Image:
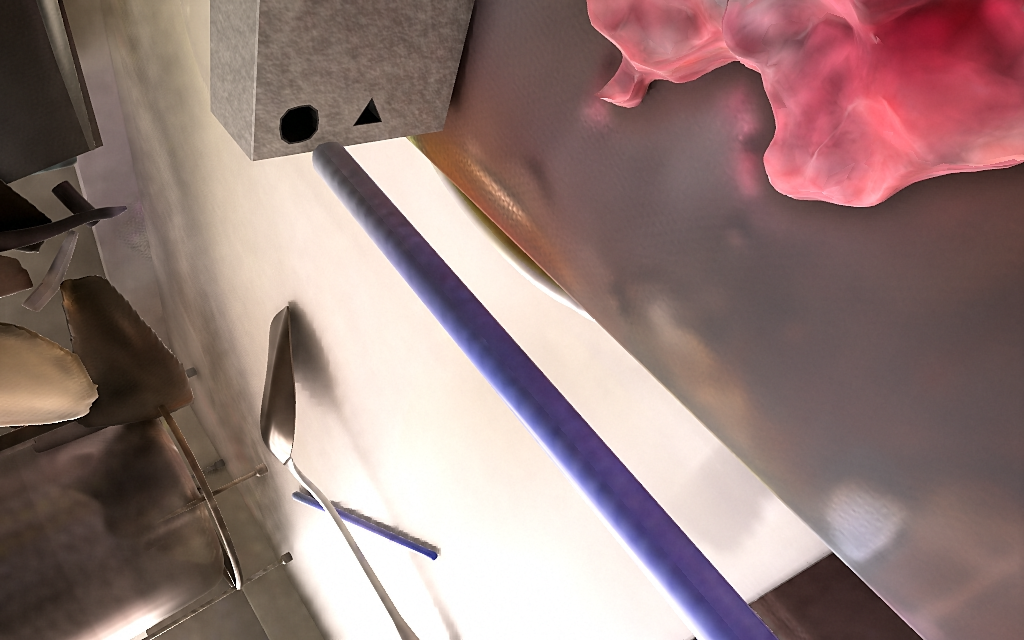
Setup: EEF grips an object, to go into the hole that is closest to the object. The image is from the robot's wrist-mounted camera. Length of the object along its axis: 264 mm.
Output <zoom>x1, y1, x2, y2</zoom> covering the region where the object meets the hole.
<zoom>230, 60, 430, 260</zoom>
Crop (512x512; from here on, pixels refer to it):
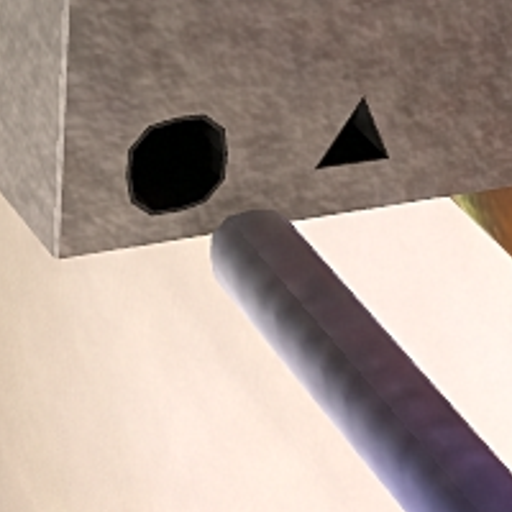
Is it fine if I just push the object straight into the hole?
No. Tilt the object's rear end 10.4° away from the camera, pivoting on its leading end. Move the object 1.7 mm toward the camera. Then slide it straight in.
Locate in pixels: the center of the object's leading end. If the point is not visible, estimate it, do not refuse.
[245, 242]
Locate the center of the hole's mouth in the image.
[177, 165]
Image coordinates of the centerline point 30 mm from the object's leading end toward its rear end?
[409, 435]
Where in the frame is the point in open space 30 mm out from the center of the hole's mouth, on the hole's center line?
[371, 379]
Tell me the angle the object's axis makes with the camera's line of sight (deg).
34.9°
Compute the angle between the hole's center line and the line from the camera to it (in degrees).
42.5°
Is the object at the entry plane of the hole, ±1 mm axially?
no
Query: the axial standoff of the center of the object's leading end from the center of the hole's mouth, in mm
9.6 mm
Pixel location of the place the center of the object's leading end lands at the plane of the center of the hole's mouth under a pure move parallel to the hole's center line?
[187, 177]
